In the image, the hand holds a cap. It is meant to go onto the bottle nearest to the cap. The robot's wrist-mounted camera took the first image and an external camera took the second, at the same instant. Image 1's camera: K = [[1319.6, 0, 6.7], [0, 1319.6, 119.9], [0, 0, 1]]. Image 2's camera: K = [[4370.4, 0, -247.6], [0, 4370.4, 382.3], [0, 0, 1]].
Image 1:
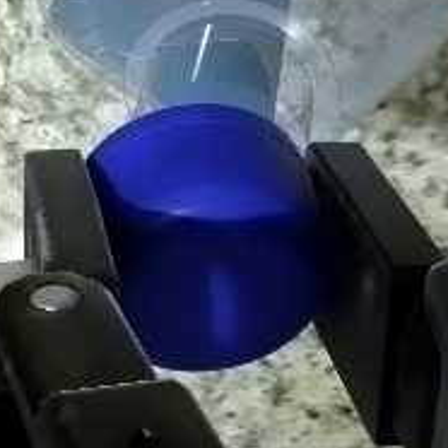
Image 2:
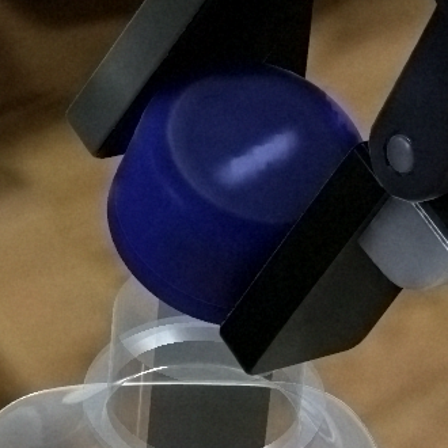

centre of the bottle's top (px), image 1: (214, 154)
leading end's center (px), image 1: (188, 197)
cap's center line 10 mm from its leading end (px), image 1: (200, 248)
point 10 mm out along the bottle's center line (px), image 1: (206, 202)
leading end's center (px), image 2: (223, 229)
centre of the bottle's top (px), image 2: (211, 315)
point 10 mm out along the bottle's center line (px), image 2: (216, 259)
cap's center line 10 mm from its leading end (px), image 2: (244, 184)
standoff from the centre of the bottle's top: 12.2 mm
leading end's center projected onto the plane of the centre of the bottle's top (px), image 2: (216, 298)
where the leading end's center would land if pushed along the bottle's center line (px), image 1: (199, 138)

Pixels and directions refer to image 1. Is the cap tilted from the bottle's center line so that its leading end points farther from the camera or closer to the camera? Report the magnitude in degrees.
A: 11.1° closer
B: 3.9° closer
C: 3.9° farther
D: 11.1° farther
C

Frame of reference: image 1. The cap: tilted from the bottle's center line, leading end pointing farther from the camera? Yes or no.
yes

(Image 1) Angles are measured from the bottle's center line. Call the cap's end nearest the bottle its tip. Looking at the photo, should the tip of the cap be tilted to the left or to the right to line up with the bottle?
To the right.

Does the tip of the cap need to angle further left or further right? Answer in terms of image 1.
Further right

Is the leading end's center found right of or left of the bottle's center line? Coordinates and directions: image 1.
left

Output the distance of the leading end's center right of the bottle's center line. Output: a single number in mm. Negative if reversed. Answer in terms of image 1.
-2.4

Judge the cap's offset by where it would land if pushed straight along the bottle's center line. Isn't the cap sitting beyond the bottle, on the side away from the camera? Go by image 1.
No

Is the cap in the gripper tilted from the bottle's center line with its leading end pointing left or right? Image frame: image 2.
left
